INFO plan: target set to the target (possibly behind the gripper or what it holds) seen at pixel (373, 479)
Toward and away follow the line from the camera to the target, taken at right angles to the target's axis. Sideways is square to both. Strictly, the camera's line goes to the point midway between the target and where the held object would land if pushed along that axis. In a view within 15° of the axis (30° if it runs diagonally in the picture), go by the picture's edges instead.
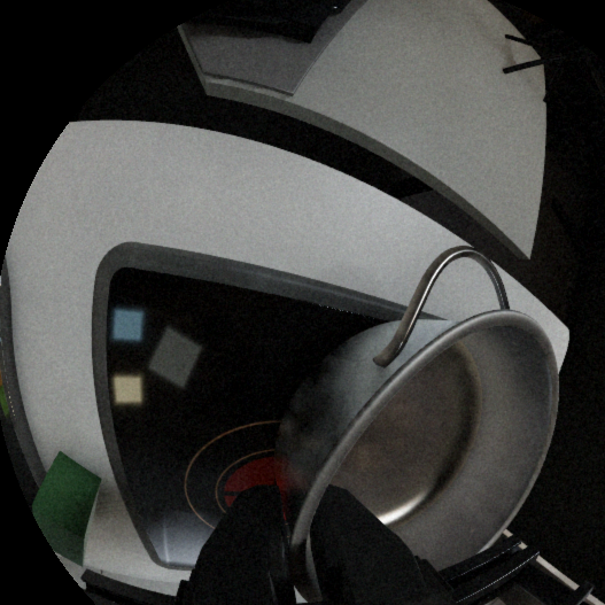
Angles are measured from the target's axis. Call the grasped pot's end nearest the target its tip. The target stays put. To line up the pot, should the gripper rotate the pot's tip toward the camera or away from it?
Rotate the tip 8° toward the camera.

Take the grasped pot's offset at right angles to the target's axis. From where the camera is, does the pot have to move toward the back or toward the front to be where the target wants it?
back

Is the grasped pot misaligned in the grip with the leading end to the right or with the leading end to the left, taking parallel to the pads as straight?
left
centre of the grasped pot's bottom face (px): (391,438)
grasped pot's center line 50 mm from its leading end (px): (471,496)
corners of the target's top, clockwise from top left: (112,260), (531,361), (449,517), (163,565)
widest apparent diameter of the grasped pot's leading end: 202 px
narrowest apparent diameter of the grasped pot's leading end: 152 px
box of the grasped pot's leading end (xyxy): [286, 334, 462, 517]
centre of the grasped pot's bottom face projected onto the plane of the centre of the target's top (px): (379,426)
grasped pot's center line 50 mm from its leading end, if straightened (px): (465,512)
